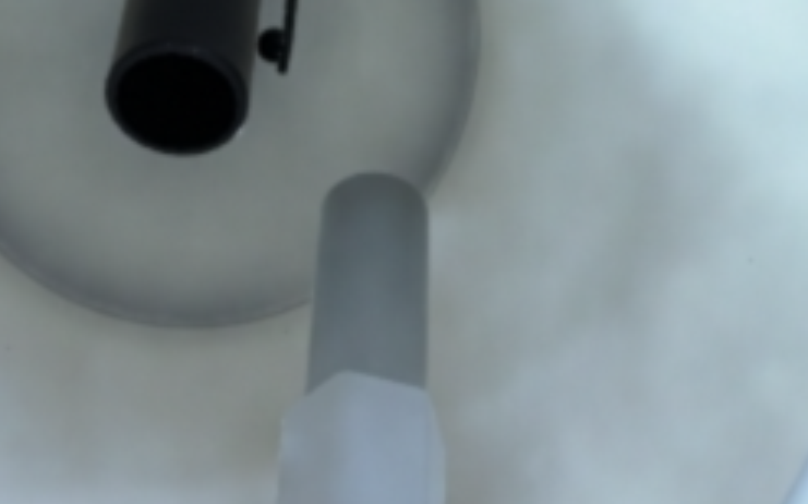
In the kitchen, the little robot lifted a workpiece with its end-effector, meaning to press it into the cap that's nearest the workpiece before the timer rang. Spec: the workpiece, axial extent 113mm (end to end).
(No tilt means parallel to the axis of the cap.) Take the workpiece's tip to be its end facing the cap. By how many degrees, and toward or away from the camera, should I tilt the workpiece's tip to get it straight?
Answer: 8.3 degrees, toward the camera.
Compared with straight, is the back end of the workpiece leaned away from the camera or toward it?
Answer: Toward the camera
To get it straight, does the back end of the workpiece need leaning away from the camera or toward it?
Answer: Away from the camera
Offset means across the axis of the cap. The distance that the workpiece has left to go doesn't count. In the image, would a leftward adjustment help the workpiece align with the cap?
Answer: Yes
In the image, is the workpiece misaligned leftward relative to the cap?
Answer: No
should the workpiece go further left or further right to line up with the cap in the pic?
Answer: further left
